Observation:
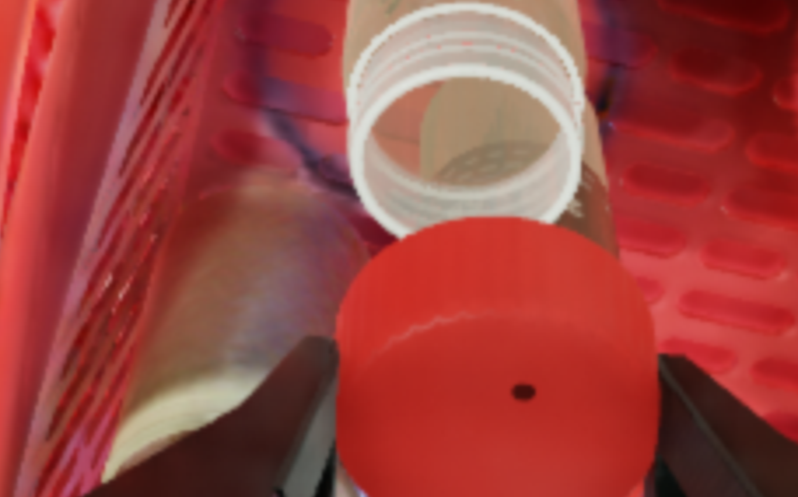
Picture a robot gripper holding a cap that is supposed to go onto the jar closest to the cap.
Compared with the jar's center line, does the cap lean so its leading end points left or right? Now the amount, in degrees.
right, 1°
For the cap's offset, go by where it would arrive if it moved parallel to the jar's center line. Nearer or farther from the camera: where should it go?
nearer
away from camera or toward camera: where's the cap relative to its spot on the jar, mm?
away from camera, 8.8 mm
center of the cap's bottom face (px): (494, 340)
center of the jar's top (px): (466, 165)
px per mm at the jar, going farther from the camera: 5.5
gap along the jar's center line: 27.5 mm
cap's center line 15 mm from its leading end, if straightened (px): (497, 425)
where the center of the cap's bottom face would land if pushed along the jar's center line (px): (488, 212)
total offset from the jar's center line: 9.4 mm
